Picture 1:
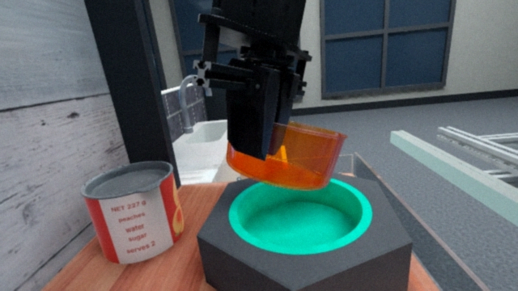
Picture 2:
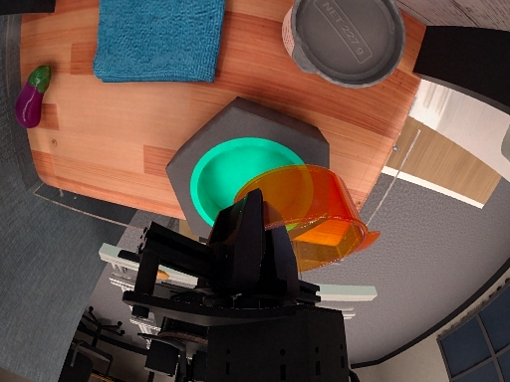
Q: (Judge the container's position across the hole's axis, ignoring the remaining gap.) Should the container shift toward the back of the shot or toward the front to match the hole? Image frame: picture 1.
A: Toward the front
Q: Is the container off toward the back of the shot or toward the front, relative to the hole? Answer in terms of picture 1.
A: Toward the back
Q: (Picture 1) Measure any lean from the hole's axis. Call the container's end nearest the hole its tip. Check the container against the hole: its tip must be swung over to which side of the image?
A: Right
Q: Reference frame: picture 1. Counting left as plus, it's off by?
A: 13 mm
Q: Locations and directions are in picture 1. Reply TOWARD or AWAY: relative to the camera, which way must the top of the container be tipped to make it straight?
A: TOWARD
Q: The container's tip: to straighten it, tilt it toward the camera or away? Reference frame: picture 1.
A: Away, by 10°.
